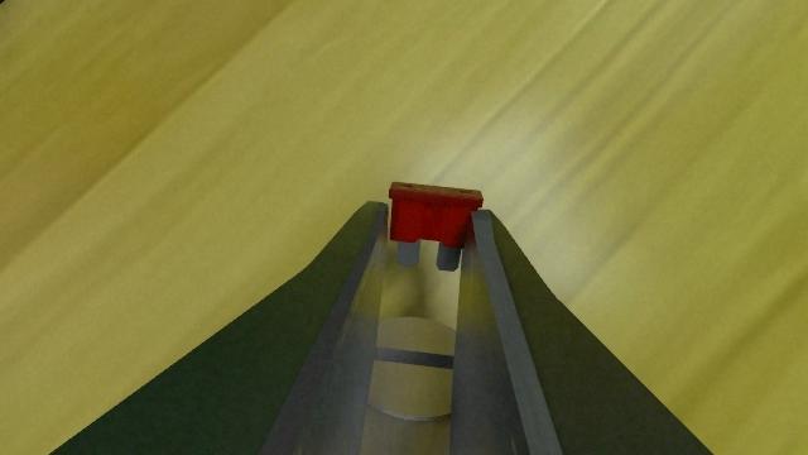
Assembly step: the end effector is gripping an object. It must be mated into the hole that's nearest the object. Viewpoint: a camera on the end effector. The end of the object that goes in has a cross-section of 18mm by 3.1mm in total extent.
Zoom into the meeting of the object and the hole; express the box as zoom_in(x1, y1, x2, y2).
zoom_in(290, 130, 590, 430)
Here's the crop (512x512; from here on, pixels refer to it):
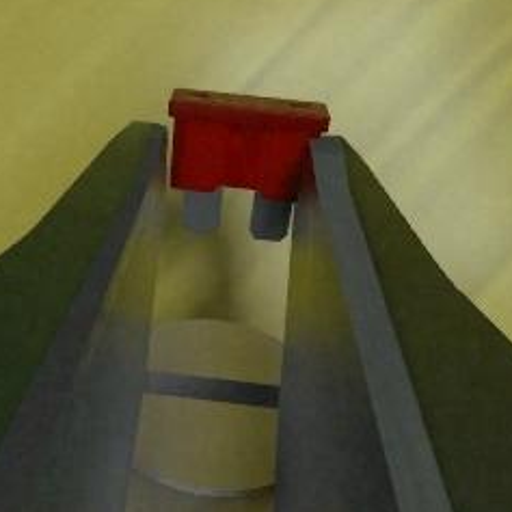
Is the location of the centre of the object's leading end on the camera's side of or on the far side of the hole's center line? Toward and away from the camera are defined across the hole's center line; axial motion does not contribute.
Far side
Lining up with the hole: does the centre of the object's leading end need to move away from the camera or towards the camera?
Towards
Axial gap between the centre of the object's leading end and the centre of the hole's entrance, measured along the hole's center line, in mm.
21.0 mm
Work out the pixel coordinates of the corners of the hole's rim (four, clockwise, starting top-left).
x=147, y=370, x=282, y=386, x=284, y=409, x=142, y=392
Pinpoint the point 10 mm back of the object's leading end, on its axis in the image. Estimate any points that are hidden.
x=241, y=170
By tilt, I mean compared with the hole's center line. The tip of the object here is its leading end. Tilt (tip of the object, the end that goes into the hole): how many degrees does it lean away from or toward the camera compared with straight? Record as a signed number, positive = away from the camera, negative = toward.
5.3°
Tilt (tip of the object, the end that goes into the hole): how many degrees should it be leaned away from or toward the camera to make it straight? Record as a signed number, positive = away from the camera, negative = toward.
-5.3°
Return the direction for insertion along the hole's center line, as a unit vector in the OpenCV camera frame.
[-0.09, 0.93, 0.36]
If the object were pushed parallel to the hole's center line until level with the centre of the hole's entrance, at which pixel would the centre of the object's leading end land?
x=217, y=360
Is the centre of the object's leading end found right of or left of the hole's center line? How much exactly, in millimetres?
0.0 mm
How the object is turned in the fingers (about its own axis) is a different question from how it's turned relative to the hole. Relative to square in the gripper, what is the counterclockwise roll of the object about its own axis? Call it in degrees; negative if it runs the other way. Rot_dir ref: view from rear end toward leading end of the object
-0.5
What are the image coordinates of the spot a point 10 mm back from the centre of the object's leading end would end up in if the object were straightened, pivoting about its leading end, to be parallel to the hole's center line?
x=241, y=167
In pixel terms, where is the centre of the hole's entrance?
x=213, y=389
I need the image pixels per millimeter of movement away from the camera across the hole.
5.0
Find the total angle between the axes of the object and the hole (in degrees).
5.3
